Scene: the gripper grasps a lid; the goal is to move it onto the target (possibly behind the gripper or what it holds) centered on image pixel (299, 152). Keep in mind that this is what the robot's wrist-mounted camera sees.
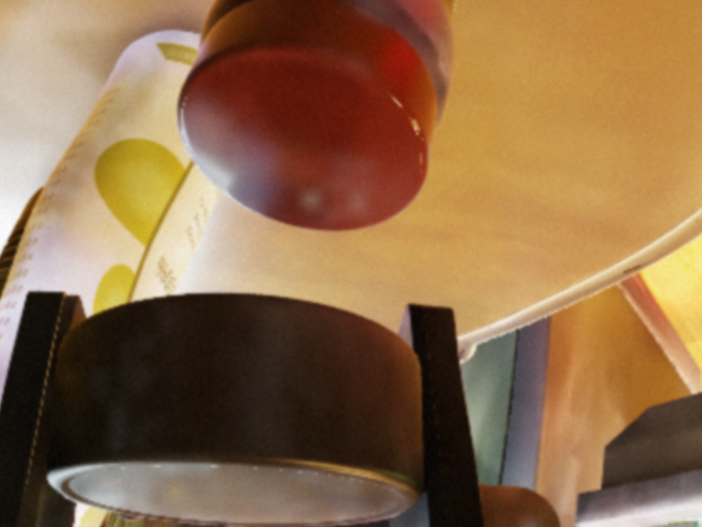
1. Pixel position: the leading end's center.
[240, 368]
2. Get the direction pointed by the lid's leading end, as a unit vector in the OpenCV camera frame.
[0.05, -0.93, 0.38]
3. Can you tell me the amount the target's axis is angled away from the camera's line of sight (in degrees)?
47°
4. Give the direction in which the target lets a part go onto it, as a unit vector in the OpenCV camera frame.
[0.30, -0.84, 0.45]
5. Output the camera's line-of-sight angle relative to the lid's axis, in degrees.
70°
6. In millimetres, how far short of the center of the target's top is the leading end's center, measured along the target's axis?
35.0 mm
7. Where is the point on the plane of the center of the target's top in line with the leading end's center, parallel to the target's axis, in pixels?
[298, 182]
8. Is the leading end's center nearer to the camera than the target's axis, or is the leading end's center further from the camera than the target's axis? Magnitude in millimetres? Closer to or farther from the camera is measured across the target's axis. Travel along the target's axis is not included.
Further, 7.1 mm
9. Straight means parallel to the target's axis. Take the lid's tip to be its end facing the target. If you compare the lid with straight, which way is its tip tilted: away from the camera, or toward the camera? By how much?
Toward the camera, 5 degrees
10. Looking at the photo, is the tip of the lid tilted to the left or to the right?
To the left.
